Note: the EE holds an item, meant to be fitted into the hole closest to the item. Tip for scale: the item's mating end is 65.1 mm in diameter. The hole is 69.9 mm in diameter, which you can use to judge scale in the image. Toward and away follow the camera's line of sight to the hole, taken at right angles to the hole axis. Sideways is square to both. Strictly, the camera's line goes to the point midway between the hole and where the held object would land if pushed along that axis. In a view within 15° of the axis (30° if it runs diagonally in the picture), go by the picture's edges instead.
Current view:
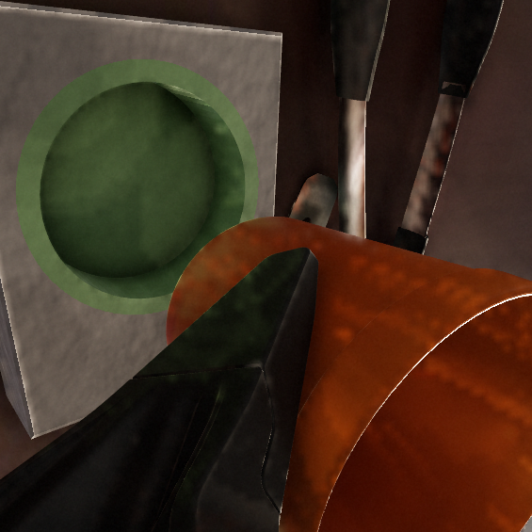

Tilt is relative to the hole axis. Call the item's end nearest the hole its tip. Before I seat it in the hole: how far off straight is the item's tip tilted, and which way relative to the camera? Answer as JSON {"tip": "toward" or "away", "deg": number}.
{"tip": "away", "deg": 8}
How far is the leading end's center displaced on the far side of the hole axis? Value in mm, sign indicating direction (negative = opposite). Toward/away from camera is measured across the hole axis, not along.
25.4
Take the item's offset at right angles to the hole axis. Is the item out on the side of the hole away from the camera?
Yes
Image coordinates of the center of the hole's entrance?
[156, 199]
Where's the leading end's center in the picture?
[260, 312]
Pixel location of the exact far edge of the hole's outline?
[228, 245]
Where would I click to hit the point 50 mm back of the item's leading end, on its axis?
[361, 391]
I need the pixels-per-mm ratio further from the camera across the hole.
2.9
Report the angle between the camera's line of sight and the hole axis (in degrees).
30 deg
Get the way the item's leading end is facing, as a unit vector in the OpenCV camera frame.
[-0.56, -0.37, 0.74]
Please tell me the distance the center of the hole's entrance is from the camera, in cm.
18.0 cm
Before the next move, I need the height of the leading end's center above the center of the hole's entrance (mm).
42.5 mm
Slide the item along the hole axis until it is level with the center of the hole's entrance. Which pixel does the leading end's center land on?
[191, 267]
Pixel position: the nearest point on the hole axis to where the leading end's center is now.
[229, 237]
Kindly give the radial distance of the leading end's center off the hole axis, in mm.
29.0 mm
